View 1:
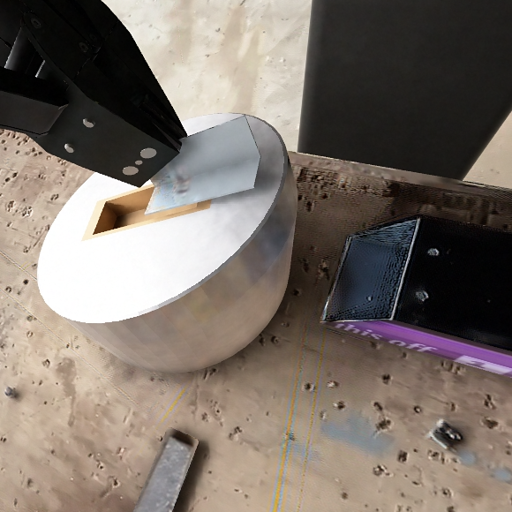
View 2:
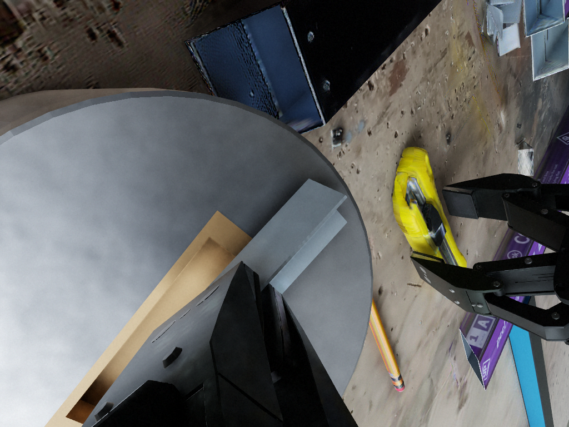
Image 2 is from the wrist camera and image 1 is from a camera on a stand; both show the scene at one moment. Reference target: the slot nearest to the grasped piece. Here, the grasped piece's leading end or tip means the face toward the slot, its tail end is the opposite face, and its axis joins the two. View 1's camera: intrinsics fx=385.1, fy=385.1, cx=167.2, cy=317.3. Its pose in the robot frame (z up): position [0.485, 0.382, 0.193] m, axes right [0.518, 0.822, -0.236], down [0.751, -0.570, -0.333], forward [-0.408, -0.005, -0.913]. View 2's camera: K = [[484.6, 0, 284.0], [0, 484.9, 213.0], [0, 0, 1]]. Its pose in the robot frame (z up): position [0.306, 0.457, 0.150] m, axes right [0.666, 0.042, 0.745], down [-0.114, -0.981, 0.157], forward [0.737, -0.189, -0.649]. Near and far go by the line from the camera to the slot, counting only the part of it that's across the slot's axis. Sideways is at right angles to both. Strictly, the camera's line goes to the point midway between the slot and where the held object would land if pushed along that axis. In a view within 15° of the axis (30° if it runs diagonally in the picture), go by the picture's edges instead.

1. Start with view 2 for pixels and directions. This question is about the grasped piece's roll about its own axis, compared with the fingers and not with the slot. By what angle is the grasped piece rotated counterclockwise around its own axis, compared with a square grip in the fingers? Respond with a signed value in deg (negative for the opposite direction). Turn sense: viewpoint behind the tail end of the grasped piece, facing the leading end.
-0.5
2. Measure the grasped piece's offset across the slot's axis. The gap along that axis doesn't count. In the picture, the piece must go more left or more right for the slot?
More left
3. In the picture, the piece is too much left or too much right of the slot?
Too much right
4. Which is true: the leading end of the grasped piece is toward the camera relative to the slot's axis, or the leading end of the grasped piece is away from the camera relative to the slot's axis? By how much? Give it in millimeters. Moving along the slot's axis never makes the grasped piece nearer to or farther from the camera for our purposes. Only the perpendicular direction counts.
Toward, 2 mm
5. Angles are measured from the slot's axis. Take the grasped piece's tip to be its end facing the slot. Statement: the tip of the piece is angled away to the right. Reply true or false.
true
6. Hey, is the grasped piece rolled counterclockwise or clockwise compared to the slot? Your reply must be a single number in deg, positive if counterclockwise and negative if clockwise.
-4.3
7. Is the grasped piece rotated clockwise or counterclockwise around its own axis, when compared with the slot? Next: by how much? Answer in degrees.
Clockwise, 4.3 degrees
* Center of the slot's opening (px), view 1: (146, 204)
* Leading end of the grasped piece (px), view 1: (199, 187)
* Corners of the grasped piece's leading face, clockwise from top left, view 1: (156, 187), (261, 156), (254, 187), (145, 215)
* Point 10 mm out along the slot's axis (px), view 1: (134, 186)
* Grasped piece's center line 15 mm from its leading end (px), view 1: (182, 155)
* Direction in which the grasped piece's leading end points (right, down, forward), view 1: [0.49, 0.54, 0.68]
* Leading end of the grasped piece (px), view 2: (265, 268)
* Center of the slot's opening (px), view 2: (175, 345)
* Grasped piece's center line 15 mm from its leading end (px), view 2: (291, 293)
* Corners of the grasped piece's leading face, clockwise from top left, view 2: (308, 178), (345, 221), (222, 356), (175, 321)
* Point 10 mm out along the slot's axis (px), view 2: (186, 366)
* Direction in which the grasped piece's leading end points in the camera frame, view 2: [-0.43, -0.27, 0.86]
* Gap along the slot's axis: 4 mm
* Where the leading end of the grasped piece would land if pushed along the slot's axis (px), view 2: (259, 263)
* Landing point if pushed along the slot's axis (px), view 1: (203, 195)
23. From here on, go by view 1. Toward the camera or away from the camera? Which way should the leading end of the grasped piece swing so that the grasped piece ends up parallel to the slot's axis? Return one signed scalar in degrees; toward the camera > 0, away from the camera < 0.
-1.9
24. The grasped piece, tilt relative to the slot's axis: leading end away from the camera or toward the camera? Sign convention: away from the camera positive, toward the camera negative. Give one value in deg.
-1.9
